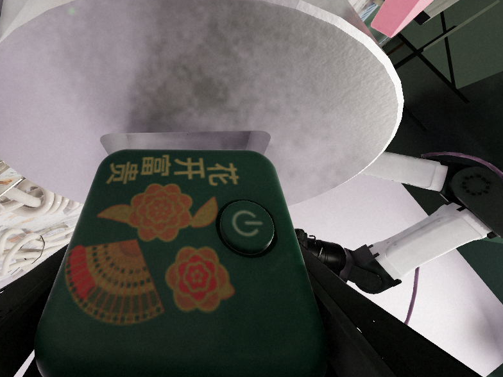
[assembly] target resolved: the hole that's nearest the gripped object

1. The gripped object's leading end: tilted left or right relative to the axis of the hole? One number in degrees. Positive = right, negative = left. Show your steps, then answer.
Leading end at (188, 192)
50 mm back along its center line: (182, 353)
If it were straight, that would be at (187, 352)
The difference has a component of 4.4 px left
At about 3.56 px/mm, that's 4.4 / 3.56 = 1.2 mm
Its rear end leans asin(1.2 / 50) = 1° that way, so its leading end points right
Answer: 1
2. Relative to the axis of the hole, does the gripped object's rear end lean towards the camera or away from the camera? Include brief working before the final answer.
If it were straight, the gripped object would be seen about 69° from end-on
It's seen about 56° from end-on
Its rear end leans 69 - 56 = 13° towards the camera, so its leading end points away from the camera
Answer: Towards
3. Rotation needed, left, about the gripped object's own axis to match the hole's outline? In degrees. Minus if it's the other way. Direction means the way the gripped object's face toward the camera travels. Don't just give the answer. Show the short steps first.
Across its leading end, its midline runs from (129, 191) to (247, 193)
Matched to the hole, that would run from (129, 192) to (248, 192)
So it's rolled about 1° right
Answer: 1
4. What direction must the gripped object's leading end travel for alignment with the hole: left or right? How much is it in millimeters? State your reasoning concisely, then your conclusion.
Leading end at (188, 192), hole at (187, 171)
Gap along the axis ≈ 8.7 mm
Pushed straight in, it lands at (188, 172)
Its miss has a component of 0.8 px right
Scale that way ≈ 2.32 px/mm
Offset = 0.8 / 2.32 = 0.3 mm
Answer: Left, 0.3 mm
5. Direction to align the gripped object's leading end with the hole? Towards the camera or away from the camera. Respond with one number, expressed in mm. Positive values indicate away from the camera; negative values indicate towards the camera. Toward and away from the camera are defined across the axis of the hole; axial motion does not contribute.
-1.2
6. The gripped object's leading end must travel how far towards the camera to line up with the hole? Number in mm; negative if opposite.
1.2
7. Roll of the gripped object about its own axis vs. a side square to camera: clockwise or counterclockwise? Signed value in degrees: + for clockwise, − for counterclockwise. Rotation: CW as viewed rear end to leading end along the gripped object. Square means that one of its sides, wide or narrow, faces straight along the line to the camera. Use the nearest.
-2
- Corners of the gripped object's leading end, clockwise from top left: (115, 145), (259, 146), (239, 224), (139, 223)
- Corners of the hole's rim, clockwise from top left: (95, 133), (274, 130), (246, 195), (134, 196)
